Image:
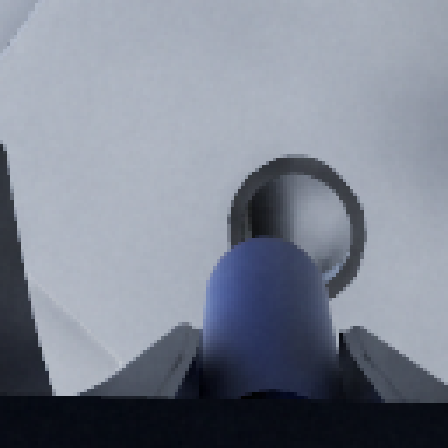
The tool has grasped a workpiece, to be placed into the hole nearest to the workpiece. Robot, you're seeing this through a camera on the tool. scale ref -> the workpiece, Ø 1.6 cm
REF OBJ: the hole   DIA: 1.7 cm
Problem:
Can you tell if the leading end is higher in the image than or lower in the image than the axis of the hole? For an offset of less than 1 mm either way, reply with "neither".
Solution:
neither

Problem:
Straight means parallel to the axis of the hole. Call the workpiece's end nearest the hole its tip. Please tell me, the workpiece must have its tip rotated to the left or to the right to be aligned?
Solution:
To the right.

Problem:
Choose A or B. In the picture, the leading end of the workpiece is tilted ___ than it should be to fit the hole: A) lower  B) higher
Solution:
B

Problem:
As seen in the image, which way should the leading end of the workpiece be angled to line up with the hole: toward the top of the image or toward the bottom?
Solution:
bottom

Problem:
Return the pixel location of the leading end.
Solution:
[266, 300]

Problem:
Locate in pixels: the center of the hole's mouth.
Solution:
[296, 231]

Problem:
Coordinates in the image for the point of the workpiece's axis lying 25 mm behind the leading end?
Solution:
[270, 379]

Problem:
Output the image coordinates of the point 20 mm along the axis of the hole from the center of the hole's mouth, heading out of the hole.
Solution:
[281, 264]

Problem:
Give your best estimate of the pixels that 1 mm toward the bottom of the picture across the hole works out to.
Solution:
6.9

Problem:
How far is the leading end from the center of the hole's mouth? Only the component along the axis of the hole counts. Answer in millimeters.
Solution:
Unclear when looking along the axis: about 18 to 42 mm. A side view would help.

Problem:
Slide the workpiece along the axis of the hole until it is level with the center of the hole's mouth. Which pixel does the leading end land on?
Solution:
[296, 236]

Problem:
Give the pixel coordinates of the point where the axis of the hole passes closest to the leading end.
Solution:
[267, 295]

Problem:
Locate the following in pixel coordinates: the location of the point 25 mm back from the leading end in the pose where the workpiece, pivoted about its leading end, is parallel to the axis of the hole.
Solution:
[237, 363]
